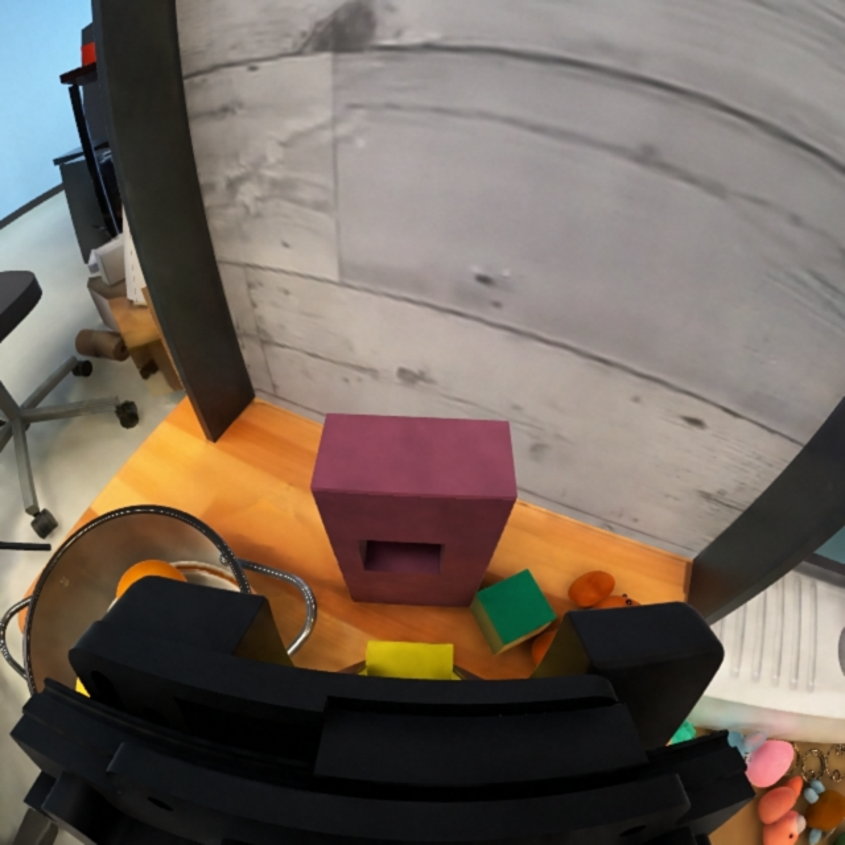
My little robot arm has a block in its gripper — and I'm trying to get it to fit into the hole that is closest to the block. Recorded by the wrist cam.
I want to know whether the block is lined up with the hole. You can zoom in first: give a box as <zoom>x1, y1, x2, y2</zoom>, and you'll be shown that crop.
<zoom>290, 450, 530, 690</zoom>
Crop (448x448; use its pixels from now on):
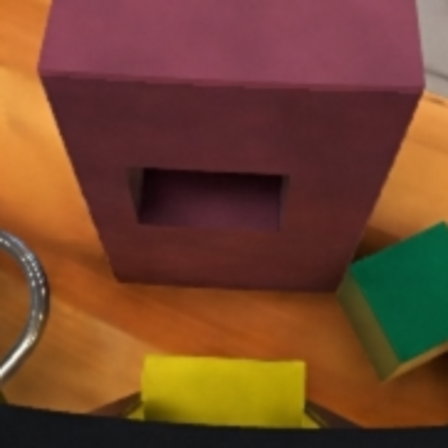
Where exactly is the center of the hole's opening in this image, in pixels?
(208, 202)
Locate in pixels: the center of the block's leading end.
(226, 364)
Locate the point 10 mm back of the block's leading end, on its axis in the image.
(224, 412)
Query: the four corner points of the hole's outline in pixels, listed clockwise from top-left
(123, 166), (290, 174), (280, 231), (138, 224)
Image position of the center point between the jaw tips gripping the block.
(217, 414)
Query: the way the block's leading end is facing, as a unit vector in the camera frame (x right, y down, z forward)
[0.04, -0.83, 0.56]
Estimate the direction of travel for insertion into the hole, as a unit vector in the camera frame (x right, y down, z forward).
[0.03, -0.76, 0.65]
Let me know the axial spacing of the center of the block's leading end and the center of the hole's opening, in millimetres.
35
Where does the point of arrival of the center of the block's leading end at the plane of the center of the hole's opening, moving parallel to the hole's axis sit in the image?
(233, 207)
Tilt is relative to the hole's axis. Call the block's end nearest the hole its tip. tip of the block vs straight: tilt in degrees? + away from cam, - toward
-6.4°
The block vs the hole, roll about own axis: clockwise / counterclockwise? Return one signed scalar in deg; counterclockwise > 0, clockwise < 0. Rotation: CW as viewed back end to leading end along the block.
1.4
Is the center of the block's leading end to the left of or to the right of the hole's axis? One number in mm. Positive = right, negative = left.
6
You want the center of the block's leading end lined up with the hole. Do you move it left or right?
left
